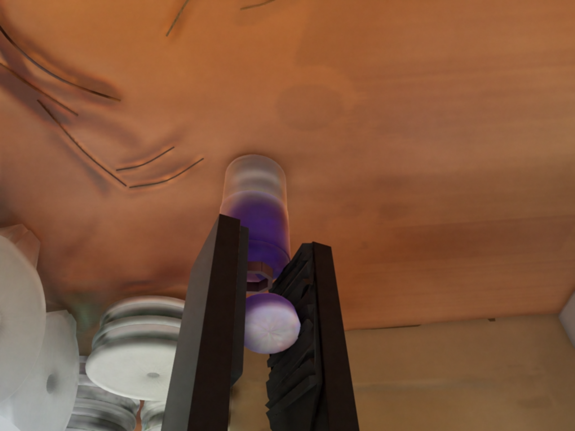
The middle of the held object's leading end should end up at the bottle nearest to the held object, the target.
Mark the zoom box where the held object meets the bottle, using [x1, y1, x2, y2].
[160, 180, 370, 390]
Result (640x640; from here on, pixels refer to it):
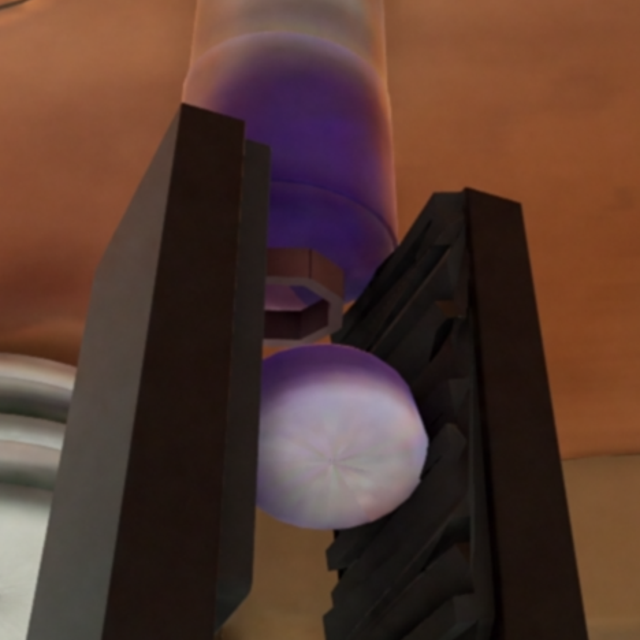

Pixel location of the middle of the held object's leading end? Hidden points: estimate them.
(319, 412)

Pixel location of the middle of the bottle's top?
(282, 313)

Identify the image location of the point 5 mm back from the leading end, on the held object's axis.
(327, 447)

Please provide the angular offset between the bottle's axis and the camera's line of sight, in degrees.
55

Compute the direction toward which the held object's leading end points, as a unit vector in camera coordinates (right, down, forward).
[-0.18, -0.42, 0.89]

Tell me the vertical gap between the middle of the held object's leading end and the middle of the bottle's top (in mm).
18

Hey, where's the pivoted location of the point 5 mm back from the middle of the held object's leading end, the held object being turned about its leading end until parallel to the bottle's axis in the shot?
(319, 461)

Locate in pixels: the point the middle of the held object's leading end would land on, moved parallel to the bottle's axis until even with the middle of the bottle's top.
(320, 255)

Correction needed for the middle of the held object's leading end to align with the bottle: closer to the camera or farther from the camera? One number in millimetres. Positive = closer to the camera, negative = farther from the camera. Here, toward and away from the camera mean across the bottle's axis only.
-10

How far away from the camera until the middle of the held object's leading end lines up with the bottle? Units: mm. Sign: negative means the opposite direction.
10

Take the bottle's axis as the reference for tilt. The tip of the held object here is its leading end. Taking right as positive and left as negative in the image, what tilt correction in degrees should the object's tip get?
8°

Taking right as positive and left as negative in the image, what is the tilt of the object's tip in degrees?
-8°

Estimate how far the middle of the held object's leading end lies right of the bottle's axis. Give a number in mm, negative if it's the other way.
4

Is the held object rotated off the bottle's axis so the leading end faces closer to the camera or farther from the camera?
Farther

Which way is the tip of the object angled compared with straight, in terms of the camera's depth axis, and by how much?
Away from the camera, 21°
